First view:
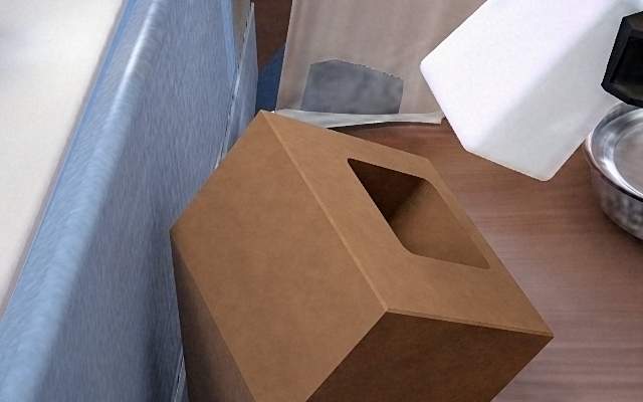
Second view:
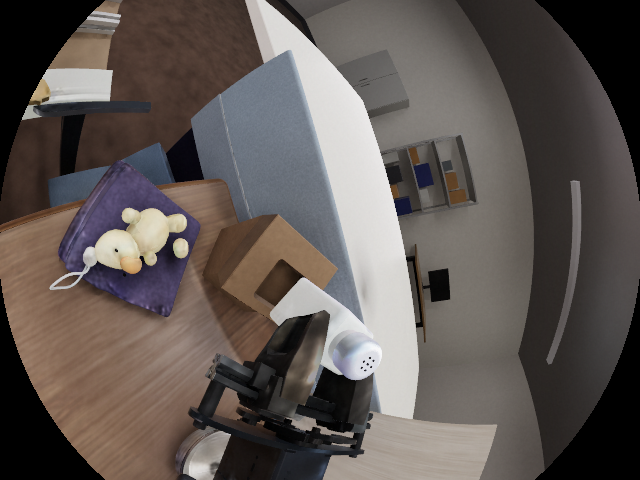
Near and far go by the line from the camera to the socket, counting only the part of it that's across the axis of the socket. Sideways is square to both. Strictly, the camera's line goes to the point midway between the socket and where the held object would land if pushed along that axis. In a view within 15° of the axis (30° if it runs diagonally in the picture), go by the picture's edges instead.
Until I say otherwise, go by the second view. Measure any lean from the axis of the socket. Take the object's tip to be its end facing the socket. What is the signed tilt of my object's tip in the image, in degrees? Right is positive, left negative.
3°

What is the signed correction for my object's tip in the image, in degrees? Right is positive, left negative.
-3°

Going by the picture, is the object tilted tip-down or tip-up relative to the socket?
tip-down

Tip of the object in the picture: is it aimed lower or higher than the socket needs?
lower

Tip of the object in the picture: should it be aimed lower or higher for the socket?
higher

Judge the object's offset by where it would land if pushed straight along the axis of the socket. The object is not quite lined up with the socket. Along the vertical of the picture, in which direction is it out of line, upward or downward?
Downward

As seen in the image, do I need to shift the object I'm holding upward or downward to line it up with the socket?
upward

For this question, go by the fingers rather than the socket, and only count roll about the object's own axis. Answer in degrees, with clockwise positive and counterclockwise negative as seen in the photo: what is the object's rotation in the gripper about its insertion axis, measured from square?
+5°

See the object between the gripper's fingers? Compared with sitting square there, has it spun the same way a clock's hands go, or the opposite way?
It has spun the same way as a clock's hands, by 5°.

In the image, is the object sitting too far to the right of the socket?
Yes

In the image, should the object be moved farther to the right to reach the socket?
No

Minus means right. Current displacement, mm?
-2.5 mm

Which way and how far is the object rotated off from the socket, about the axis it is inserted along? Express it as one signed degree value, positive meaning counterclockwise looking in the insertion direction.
-6°

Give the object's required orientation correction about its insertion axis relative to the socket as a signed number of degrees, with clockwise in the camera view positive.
-6°

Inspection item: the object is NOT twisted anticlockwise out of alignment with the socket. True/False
True
